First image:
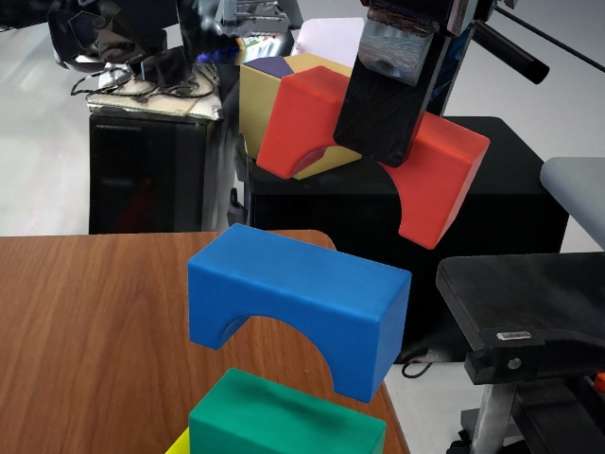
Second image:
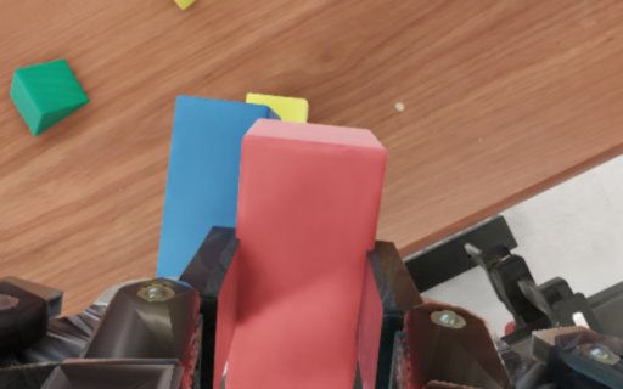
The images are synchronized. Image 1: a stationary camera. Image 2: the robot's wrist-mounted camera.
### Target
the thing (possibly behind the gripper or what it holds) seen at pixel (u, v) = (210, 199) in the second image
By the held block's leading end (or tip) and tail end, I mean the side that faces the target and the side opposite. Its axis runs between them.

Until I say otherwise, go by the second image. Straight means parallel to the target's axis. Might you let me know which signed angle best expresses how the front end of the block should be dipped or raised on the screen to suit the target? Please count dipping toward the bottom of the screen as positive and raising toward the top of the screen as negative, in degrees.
+13.7°
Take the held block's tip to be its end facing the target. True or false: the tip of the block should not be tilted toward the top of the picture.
True
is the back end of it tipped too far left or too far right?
right
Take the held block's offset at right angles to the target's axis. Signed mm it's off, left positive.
-29 mm
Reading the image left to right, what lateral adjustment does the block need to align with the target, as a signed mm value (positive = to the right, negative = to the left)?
-29 mm
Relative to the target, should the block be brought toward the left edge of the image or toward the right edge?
It should be brought toward the left edge.
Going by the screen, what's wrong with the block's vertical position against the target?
It's low
